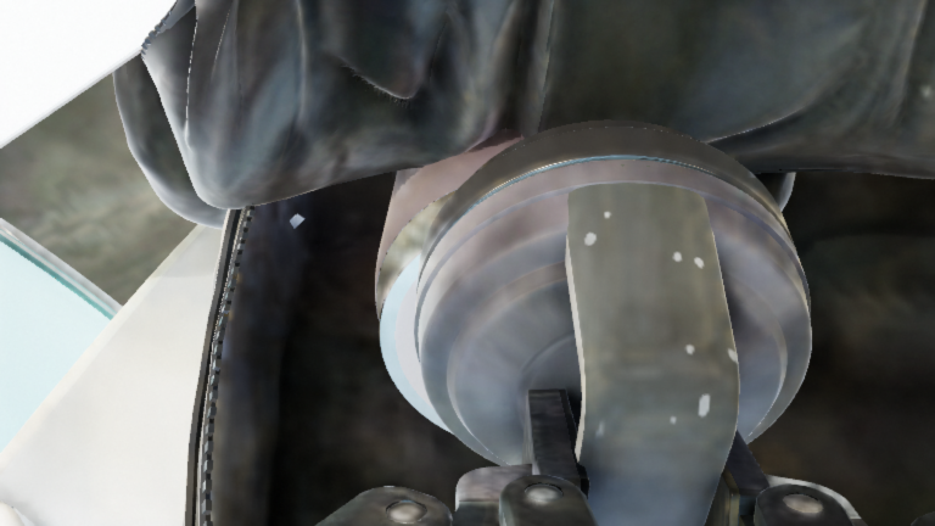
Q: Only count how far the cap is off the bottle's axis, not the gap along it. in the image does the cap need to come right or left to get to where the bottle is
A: left
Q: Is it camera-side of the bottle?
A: Yes.
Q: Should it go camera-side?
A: No.
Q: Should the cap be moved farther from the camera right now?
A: Yes
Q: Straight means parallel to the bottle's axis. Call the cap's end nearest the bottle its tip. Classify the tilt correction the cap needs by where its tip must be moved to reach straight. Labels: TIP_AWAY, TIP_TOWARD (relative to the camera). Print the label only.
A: TIP_AWAY
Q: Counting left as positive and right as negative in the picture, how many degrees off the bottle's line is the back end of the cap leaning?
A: -1.6°
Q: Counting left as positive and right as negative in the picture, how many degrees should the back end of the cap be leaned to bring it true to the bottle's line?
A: 1.6°
